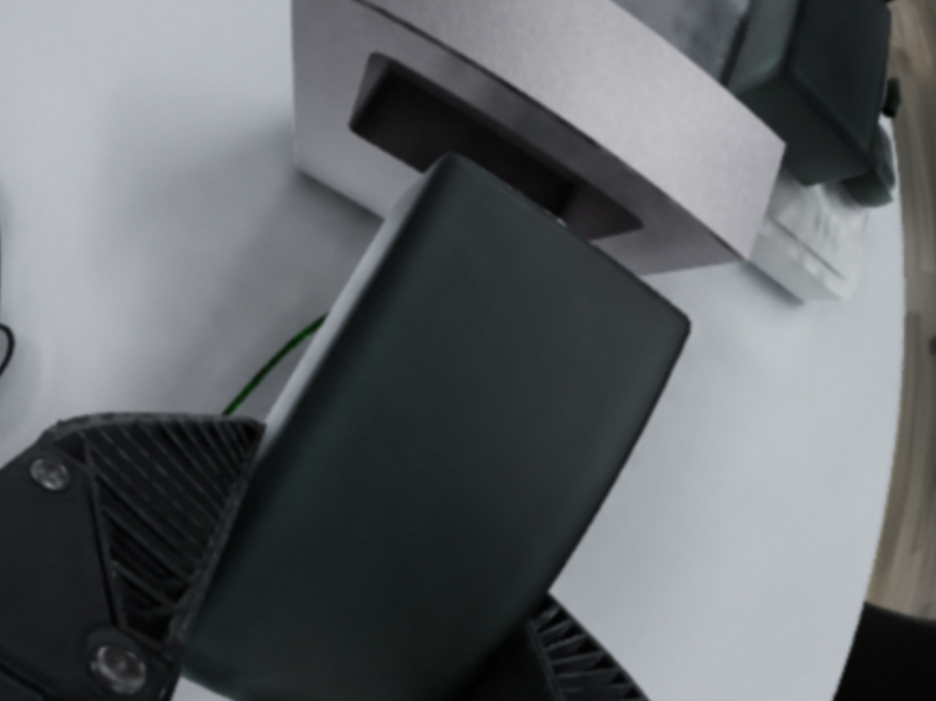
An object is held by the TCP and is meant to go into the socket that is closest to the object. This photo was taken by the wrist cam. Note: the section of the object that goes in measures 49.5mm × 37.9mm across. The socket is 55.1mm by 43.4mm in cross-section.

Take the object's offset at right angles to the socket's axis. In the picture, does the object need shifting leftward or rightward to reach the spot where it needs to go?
It needs shifting leftward.

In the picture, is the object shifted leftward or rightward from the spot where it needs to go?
It's shifted rightward.

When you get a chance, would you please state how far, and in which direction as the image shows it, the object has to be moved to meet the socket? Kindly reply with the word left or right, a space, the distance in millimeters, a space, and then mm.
left 16.3 mm

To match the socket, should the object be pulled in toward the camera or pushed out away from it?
Pushed out
